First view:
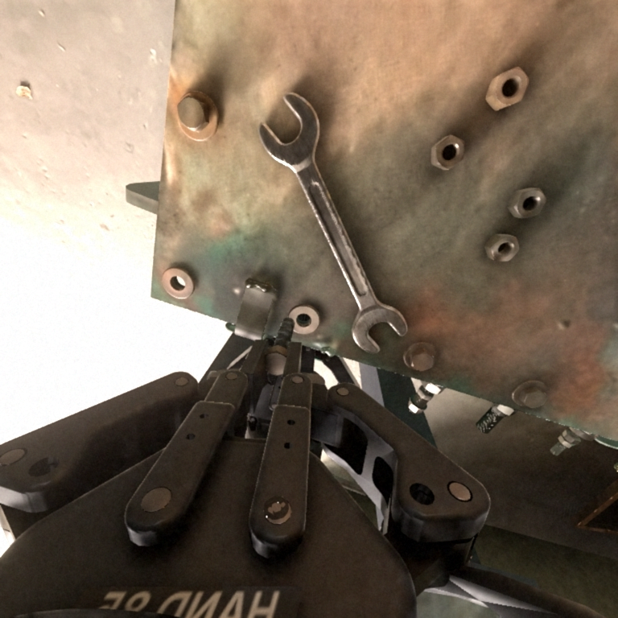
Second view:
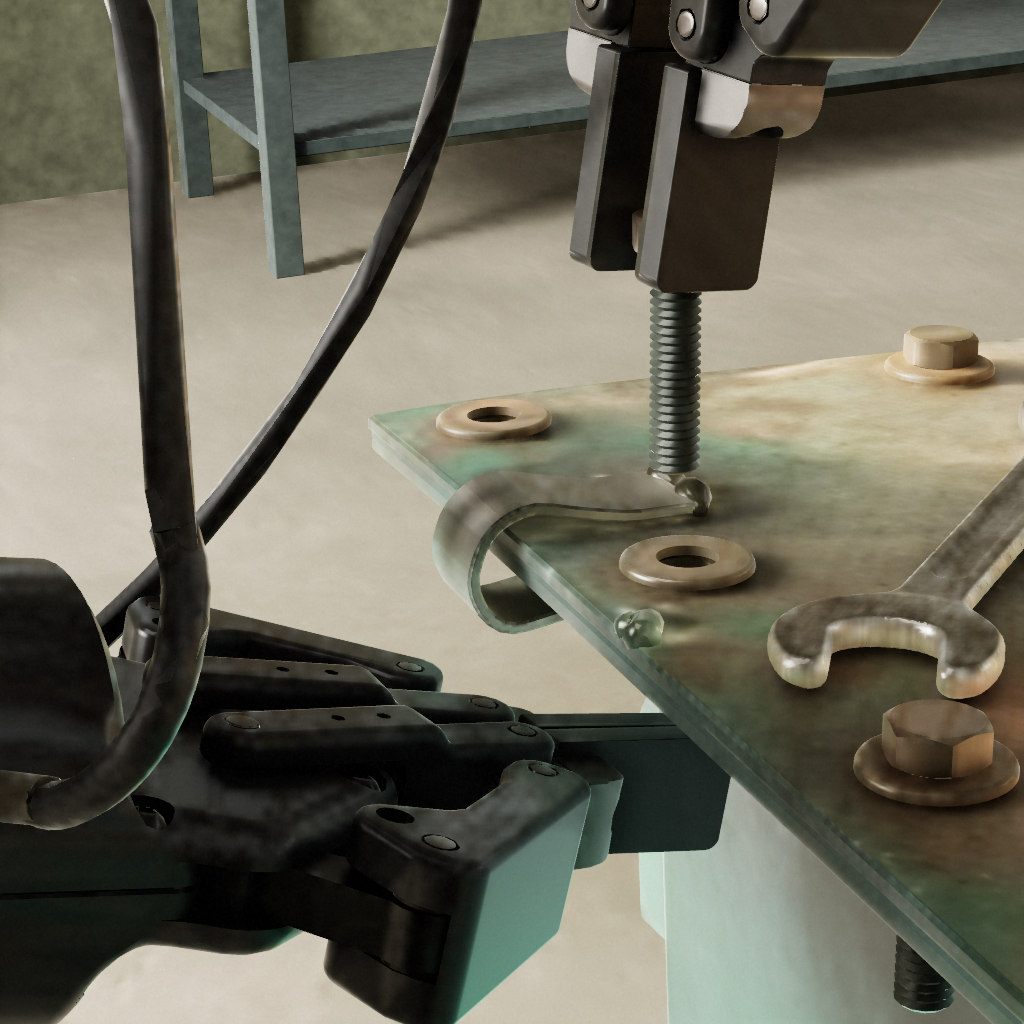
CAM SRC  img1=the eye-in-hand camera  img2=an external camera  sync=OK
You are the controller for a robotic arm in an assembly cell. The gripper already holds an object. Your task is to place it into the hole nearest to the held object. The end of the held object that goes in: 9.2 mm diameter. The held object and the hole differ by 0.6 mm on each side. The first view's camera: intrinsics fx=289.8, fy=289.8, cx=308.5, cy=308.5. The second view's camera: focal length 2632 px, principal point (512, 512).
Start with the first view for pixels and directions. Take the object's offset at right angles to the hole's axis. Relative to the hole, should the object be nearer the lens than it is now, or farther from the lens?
Farther
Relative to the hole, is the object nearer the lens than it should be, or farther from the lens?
Nearer
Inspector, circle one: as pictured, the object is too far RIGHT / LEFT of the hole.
Left
